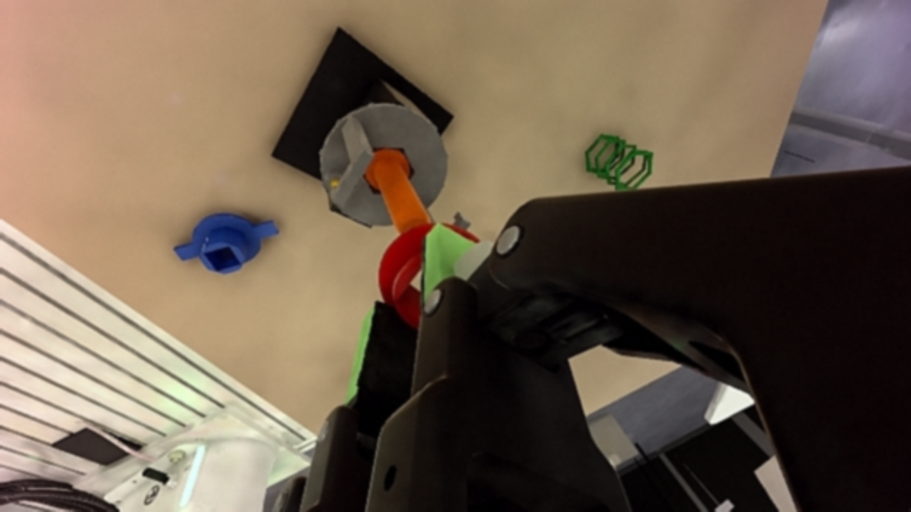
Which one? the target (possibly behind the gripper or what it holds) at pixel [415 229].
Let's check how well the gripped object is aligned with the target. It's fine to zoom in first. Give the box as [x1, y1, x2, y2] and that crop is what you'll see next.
[330, 180, 540, 390]
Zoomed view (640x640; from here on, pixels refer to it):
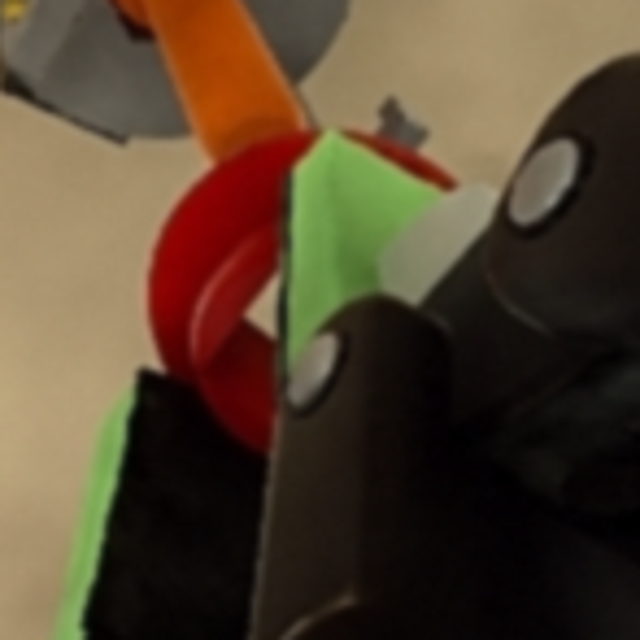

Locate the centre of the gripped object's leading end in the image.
(333, 305)

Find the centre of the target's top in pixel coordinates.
(260, 150)

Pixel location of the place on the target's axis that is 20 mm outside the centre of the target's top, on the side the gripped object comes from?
(303, 241)

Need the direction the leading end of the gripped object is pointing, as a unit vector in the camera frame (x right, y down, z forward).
[0.15, -0.30, 0.94]

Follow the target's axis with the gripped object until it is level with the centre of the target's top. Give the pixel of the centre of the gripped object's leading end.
(273, 177)

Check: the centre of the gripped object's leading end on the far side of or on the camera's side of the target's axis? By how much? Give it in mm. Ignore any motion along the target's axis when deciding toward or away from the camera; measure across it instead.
far side, 5 mm

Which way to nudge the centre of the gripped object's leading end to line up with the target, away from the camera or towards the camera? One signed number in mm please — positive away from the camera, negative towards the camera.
-5

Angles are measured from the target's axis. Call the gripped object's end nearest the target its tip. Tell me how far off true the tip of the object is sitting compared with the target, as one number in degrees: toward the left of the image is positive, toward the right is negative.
-19°

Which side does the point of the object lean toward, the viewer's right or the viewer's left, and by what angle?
The viewer's right, 19°

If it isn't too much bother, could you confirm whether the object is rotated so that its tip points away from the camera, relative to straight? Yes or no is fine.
Yes

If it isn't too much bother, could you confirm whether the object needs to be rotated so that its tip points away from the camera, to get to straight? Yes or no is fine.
No
